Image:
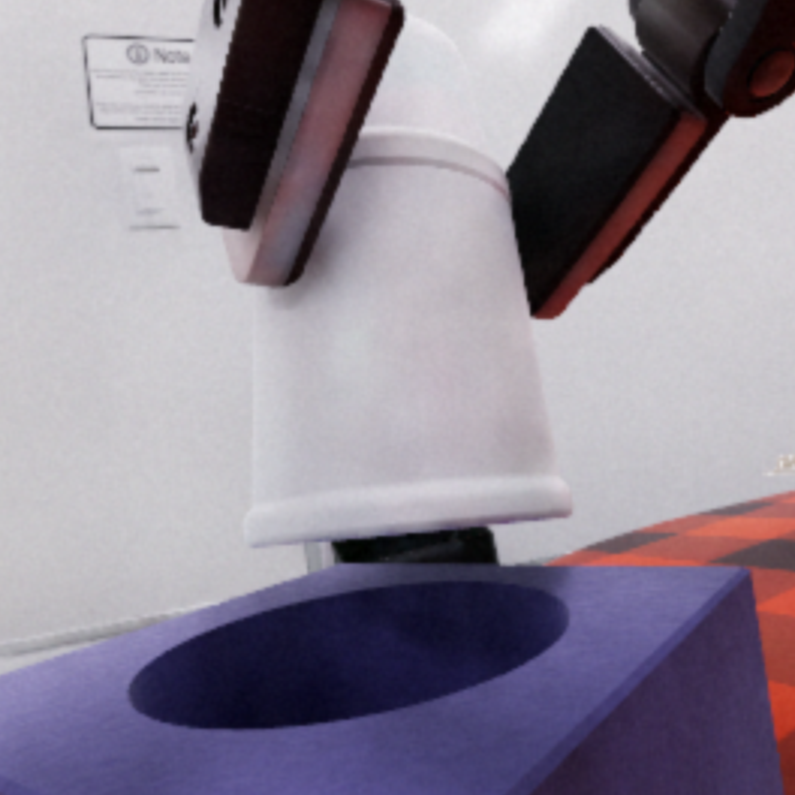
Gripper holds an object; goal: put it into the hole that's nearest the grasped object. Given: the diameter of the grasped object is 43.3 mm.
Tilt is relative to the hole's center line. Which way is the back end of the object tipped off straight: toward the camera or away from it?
The back end is tipped away from the camera.
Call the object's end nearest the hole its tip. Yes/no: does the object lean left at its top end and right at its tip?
no
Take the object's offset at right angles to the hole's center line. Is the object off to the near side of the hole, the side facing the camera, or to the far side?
far
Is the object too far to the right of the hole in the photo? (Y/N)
Y
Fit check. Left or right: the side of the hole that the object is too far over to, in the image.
Right
